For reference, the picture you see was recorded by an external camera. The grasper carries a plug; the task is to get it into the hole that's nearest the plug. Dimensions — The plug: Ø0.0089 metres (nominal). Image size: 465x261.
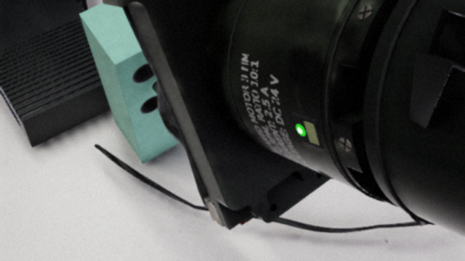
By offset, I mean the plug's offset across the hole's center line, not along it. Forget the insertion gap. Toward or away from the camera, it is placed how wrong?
Too far away from the camera
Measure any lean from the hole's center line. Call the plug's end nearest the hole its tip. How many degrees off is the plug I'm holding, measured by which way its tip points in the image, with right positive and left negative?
-6°
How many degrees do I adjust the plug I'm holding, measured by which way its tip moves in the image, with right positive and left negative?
6°
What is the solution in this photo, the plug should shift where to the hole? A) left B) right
A
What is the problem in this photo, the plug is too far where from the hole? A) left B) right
B
